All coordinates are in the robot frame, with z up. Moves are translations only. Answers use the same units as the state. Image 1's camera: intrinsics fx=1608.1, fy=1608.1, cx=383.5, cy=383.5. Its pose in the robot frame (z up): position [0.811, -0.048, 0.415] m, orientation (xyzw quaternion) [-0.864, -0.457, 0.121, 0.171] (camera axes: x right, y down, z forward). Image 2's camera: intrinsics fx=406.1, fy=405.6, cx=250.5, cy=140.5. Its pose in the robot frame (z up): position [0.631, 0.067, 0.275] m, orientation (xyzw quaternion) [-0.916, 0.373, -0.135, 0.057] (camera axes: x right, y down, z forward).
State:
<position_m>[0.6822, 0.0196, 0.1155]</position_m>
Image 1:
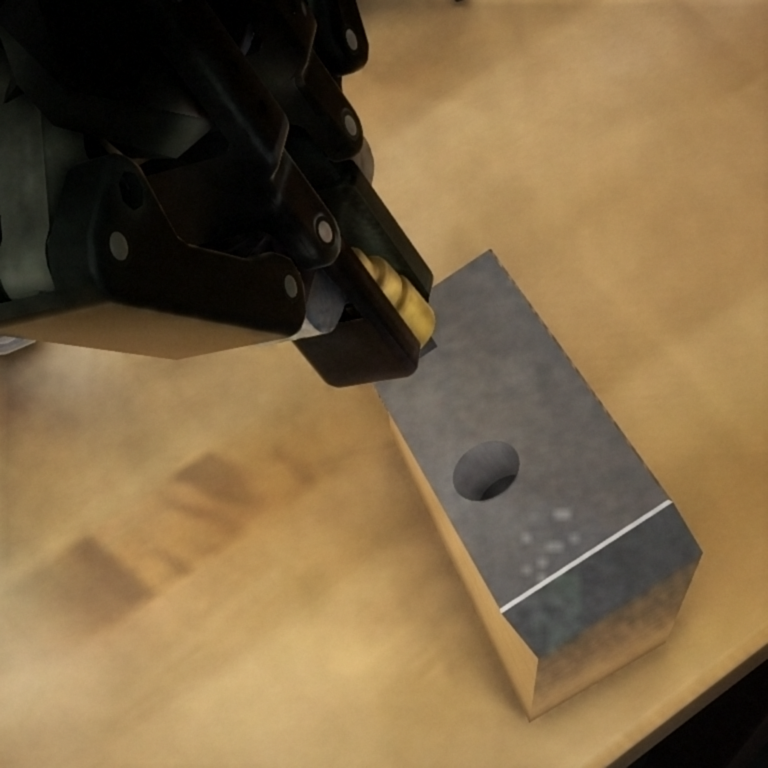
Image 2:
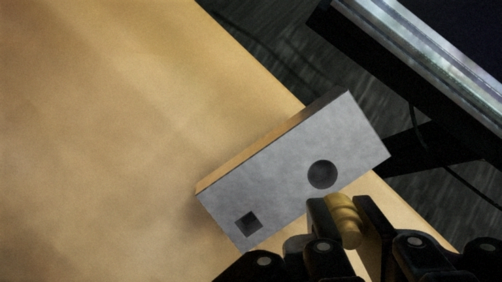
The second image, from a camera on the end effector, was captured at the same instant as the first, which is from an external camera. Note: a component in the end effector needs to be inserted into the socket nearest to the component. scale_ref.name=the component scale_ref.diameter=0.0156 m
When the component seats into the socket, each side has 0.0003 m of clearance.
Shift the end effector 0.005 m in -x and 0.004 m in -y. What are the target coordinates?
[0.6772, 0.0156, 0.1155]
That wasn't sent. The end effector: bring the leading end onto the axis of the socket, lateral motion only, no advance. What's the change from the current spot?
[0.0033, -0.0033, 0.0008]
